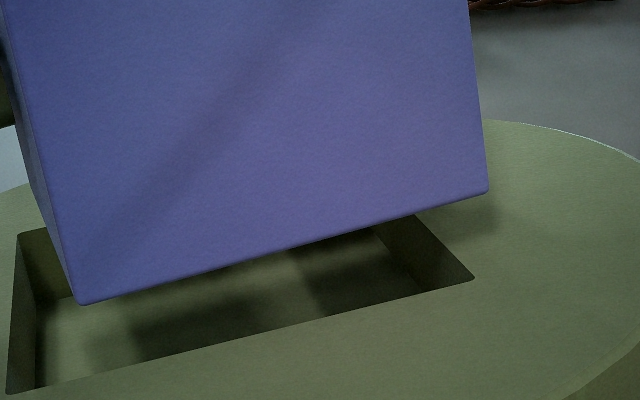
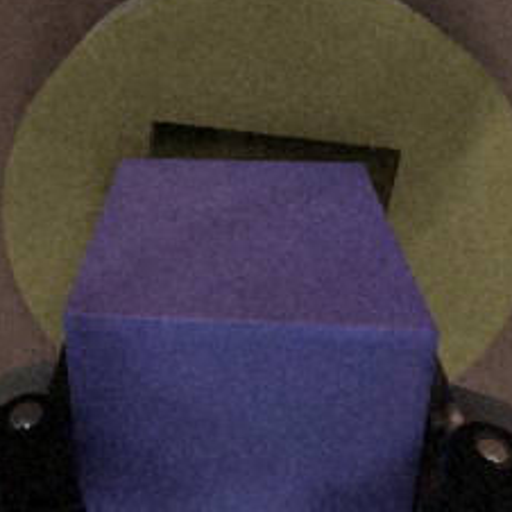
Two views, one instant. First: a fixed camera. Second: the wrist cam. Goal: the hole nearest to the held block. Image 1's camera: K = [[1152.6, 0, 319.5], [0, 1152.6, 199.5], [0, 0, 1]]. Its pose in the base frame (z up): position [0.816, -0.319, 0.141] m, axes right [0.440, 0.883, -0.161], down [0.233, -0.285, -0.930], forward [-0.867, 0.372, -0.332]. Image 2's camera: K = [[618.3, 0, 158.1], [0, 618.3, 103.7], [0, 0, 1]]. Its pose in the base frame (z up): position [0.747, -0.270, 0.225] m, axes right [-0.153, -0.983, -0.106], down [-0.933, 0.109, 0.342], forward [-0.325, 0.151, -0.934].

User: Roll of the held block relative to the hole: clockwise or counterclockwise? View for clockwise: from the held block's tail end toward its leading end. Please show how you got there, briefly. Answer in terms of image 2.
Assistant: Across its leading end, its midline runs from (126, 258) to (353, 266)
Matched to the hole, that would run from (126, 247) to (351, 277)
So it's rolled about 7° counterclockwise
Answer: counterclockwise

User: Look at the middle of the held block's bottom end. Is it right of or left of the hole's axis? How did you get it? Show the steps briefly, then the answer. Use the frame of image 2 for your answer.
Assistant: Leading end at (237, 262), hole at (257, 243)
Gap along the axis ≈ 8.9 mm
Pushed straight in, it lands at (237, 244)
Its miss has a component of 20.1 px left
Scale that way ≈ 3.6 px/mm
Offset = 20.1 / 3.6 = 5.6 mm
Answer: left
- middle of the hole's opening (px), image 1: (215, 253)
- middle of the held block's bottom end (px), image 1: (237, 192)
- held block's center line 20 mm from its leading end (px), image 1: (213, 71)
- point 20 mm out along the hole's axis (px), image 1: (191, 135)
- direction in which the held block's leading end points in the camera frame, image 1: [0.16, 0.93, 0.33]
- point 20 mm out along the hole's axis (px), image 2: (261, 287)
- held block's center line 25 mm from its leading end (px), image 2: (239, 326)
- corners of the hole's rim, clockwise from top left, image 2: (151, 120), (402, 149), (353, 353), (134, 322)
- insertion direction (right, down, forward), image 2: [0.11, -0.34, 0.93]
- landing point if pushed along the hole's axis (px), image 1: (247, 243)
